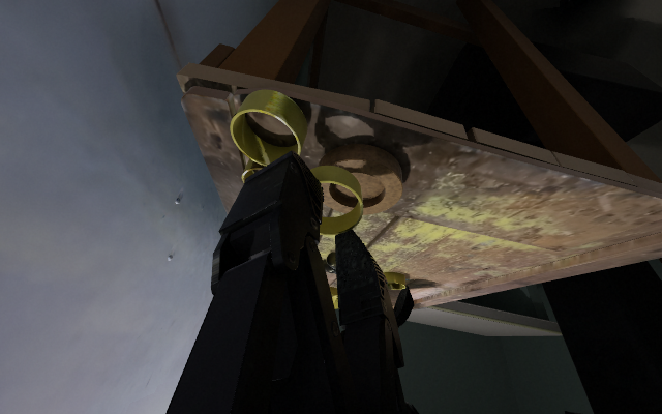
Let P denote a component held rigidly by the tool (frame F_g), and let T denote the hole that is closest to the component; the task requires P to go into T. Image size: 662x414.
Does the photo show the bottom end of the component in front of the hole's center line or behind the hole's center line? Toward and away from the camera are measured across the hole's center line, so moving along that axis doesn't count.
in front
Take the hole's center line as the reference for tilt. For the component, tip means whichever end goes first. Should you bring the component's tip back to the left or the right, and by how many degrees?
The right, 4°
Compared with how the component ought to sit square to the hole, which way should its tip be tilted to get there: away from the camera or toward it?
Toward it
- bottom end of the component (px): (329, 194)
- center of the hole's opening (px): (356, 192)
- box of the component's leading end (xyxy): [297, 164, 361, 218]
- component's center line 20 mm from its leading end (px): (327, 211)
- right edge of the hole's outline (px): (385, 195)
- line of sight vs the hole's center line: 52°
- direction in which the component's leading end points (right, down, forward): [0.05, -0.64, 0.77]
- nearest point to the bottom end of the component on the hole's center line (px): (354, 212)
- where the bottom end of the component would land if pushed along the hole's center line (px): (333, 173)
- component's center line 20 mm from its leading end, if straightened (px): (325, 216)
